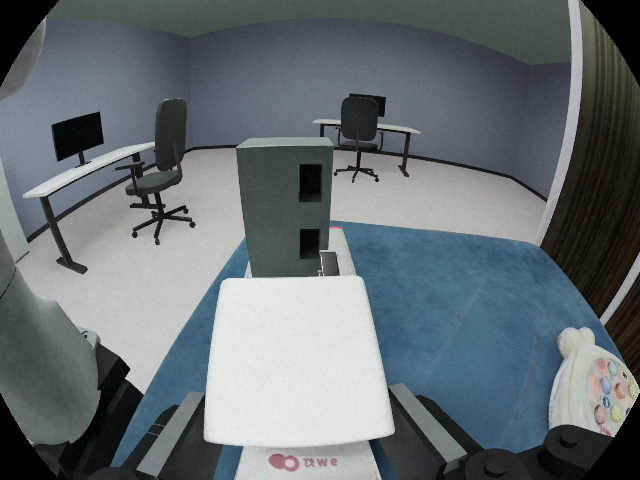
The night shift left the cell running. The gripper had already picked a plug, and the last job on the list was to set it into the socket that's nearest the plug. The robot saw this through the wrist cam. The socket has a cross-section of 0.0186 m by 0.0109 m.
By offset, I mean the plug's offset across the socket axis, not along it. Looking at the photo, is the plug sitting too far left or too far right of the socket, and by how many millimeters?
Too far right, 6.9 mm
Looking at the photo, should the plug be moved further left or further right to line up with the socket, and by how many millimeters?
Further left, 6.9 mm
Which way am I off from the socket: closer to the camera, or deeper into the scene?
Closer to the camera.
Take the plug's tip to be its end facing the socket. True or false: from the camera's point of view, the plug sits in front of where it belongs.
True
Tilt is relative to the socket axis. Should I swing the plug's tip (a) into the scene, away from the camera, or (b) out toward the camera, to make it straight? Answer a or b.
a
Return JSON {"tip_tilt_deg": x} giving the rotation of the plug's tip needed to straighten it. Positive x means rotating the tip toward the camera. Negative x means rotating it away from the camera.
{"tip_tilt_deg": -14}
